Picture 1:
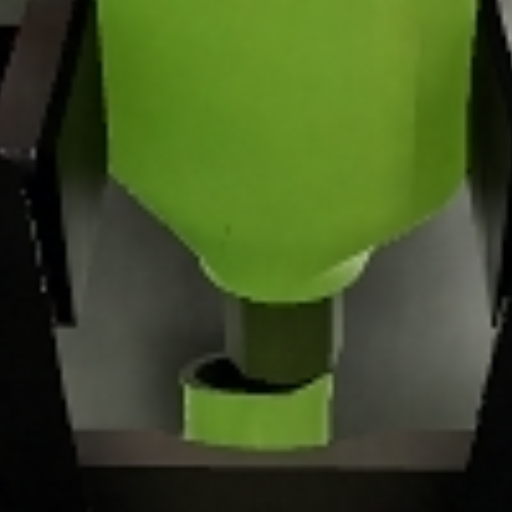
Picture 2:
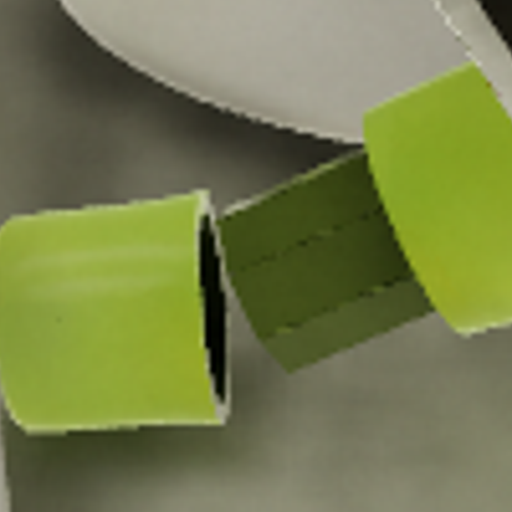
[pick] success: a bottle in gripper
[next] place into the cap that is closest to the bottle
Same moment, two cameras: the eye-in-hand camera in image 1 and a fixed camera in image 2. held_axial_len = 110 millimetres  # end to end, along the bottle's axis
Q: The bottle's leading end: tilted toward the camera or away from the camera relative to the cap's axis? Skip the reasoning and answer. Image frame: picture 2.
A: away

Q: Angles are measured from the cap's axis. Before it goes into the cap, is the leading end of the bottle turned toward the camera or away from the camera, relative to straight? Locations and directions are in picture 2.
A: away

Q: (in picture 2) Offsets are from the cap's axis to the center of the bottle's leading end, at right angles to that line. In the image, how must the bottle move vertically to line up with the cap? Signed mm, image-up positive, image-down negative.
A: -1.1 mm

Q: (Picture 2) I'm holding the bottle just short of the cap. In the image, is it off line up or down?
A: up

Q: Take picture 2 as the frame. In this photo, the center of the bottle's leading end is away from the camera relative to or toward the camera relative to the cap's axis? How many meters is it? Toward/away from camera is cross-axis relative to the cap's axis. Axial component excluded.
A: toward, 0.0047 m

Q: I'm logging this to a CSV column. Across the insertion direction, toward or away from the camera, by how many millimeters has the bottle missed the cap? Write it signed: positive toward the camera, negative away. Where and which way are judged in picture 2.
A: 4.7

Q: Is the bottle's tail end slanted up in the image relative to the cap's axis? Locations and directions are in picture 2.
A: yes

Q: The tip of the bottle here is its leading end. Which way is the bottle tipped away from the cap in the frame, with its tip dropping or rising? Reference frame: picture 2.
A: dropping

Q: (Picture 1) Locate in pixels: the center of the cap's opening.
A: [256, 372]

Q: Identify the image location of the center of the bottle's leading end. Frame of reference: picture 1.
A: [284, 348]

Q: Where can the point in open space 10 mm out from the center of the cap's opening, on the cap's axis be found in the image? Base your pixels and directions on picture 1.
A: [255, 297]

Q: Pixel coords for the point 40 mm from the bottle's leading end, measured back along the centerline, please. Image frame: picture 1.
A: [281, 62]

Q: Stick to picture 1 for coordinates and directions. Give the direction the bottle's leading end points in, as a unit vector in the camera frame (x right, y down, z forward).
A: [0.04, 0.82, 0.57]

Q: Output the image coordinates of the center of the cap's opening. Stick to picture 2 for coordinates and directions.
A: [213, 307]

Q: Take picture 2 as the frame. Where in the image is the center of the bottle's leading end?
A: [258, 290]

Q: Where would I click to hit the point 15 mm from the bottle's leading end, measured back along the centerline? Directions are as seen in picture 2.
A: [426, 216]

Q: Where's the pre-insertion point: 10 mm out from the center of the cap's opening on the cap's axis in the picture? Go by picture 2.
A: [334, 297]

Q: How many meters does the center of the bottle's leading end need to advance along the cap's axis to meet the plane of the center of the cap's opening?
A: 0.0043 m

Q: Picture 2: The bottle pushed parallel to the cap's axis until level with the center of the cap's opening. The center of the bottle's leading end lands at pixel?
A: [205, 294]

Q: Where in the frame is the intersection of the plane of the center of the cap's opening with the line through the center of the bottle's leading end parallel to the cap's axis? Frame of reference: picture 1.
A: [284, 381]
